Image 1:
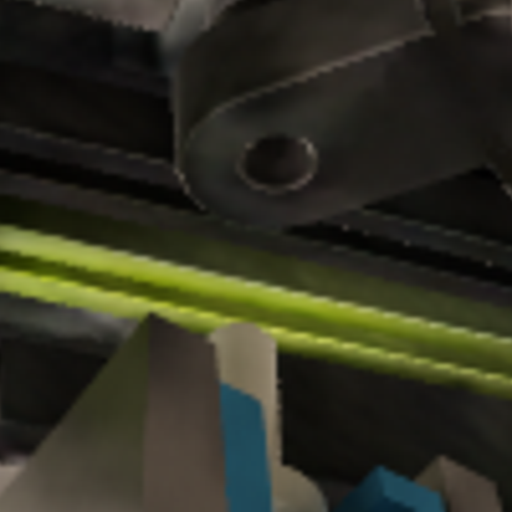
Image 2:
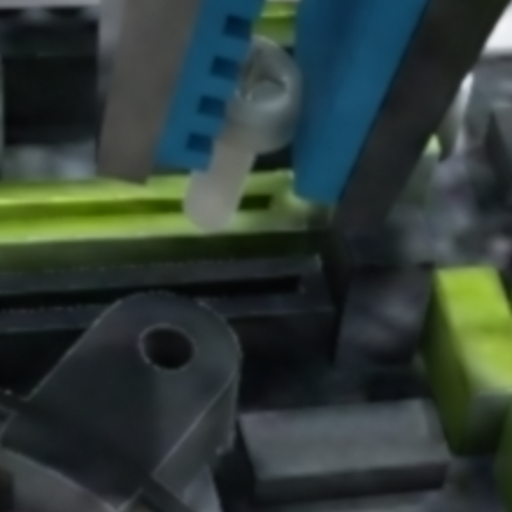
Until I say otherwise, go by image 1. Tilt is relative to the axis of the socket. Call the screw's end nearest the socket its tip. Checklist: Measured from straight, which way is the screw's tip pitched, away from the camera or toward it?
The tip is pitched 9° away from the camera.
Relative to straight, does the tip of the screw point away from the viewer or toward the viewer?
away
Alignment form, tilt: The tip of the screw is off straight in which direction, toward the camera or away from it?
The tip is off straight by 9° away from the camera.
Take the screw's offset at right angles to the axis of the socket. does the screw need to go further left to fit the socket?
no
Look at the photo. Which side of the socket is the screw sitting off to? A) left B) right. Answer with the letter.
A
